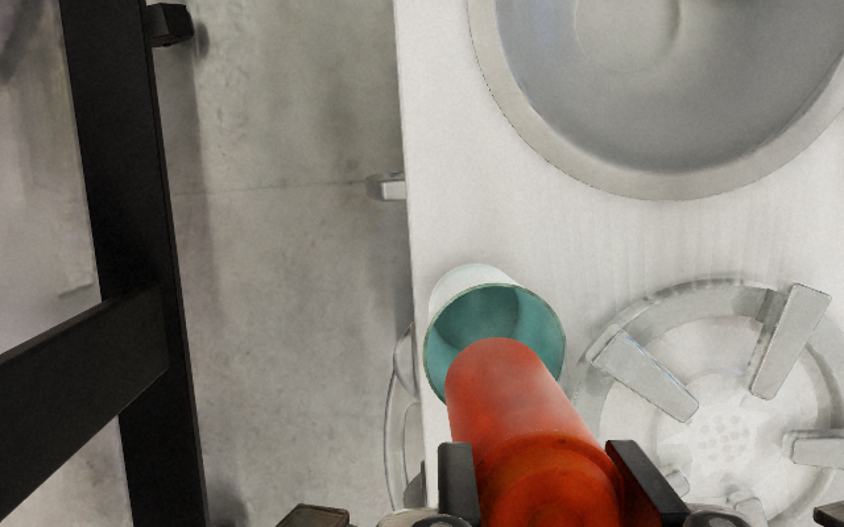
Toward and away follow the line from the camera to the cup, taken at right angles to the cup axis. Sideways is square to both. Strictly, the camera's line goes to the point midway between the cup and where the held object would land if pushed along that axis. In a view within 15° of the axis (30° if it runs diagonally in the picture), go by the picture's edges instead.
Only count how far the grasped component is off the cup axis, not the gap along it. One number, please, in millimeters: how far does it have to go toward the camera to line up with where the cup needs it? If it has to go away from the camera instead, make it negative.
+10.2 mm
